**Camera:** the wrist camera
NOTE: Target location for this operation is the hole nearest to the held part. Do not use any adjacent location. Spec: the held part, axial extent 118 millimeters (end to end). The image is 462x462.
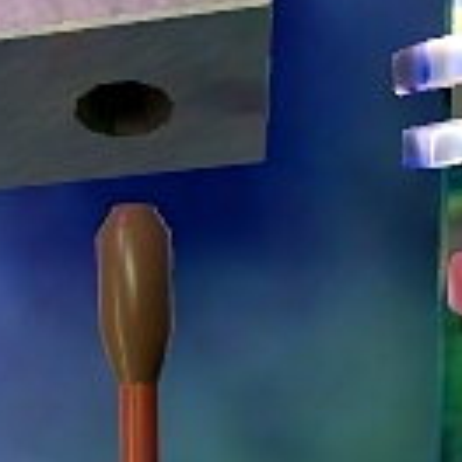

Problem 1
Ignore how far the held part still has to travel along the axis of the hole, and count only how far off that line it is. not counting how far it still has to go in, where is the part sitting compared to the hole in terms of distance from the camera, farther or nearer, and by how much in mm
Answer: nearer, 2.4 mm
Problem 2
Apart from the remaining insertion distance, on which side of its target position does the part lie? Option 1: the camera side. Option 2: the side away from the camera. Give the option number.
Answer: 1
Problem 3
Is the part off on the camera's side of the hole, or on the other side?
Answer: the camera's side
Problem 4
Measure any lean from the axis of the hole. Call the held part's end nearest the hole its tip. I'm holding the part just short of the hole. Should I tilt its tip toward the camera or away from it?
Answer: Away from the camera.
